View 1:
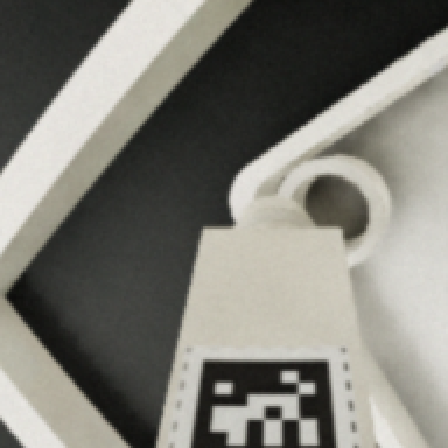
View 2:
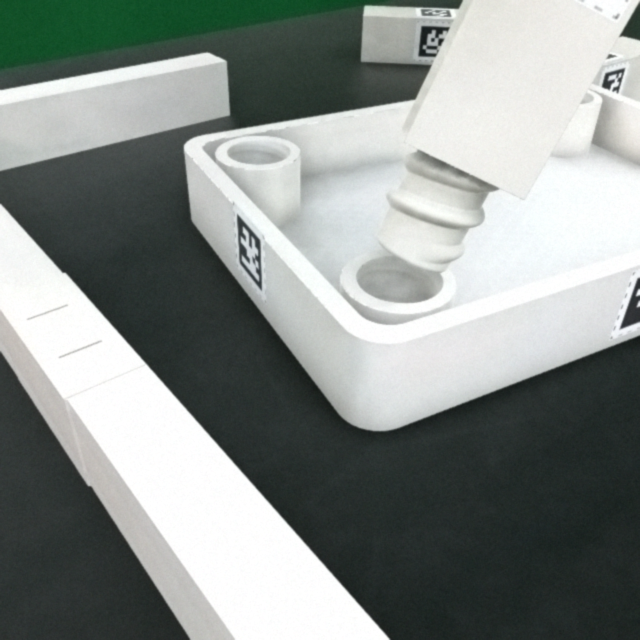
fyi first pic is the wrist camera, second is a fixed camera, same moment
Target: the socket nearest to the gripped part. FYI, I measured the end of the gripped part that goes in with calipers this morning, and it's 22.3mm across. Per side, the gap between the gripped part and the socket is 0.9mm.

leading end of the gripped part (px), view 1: (273, 227)
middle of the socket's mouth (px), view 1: (328, 216)
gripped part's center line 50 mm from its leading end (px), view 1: (271, 355)
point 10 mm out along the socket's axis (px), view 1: (322, 221)
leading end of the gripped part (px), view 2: (409, 254)
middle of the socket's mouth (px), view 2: (399, 278)
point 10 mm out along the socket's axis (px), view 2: (402, 248)
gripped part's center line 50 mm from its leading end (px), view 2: (509, 63)
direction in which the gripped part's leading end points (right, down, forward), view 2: [-0.41, 0.83, 0.38]
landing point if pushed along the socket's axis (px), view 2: (404, 303)
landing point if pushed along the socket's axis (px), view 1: (287, 219)
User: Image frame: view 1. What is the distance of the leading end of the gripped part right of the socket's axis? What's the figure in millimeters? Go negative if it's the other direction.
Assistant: -12.1
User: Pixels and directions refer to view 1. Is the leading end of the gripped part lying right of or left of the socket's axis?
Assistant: left
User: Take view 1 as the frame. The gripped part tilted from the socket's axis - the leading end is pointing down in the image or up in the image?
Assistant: up
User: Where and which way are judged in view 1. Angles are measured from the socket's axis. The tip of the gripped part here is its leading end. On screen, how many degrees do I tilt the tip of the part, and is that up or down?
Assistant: 21°, down
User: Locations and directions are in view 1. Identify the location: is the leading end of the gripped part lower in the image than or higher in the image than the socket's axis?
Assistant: lower
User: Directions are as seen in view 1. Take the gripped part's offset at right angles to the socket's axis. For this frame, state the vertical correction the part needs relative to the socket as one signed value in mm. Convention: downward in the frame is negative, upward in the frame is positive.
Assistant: +1.5 mm
